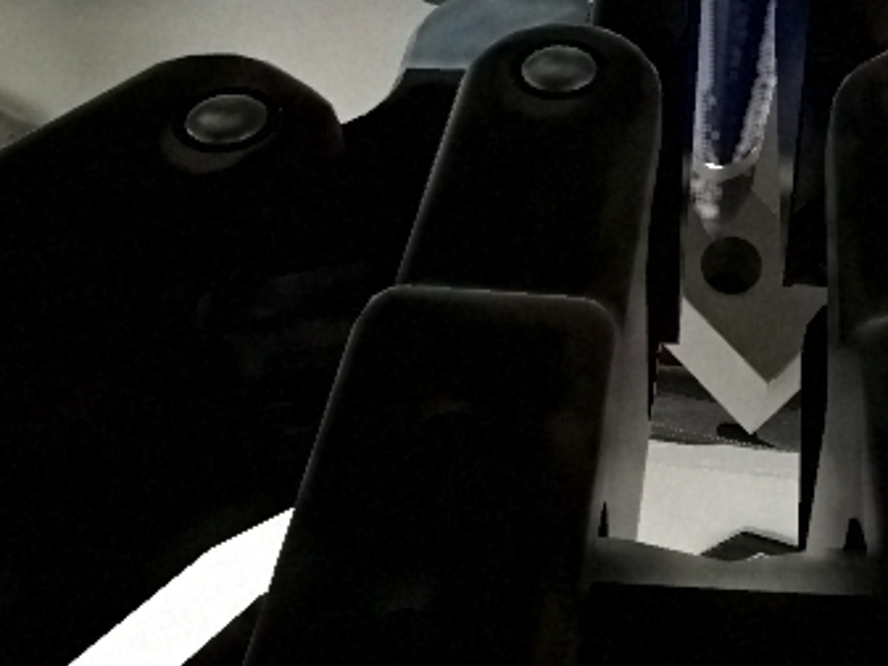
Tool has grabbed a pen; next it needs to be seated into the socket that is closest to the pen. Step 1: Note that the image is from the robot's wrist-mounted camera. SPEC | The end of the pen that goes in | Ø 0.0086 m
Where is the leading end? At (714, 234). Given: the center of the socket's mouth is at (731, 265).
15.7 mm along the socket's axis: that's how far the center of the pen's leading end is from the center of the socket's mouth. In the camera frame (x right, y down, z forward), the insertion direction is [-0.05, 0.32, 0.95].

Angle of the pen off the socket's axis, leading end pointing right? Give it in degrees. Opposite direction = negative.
1
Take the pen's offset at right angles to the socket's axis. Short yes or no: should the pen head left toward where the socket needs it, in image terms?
No
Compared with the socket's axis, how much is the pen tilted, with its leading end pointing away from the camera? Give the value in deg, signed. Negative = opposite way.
5
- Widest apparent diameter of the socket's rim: 61 px
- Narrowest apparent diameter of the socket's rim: 58 px
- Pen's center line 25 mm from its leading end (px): (718, 191)
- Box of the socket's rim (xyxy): [700, 236, 761, 294]
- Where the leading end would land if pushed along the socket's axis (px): (711, 263)
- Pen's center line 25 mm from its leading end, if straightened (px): (721, 179)
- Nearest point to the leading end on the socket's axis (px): (736, 236)
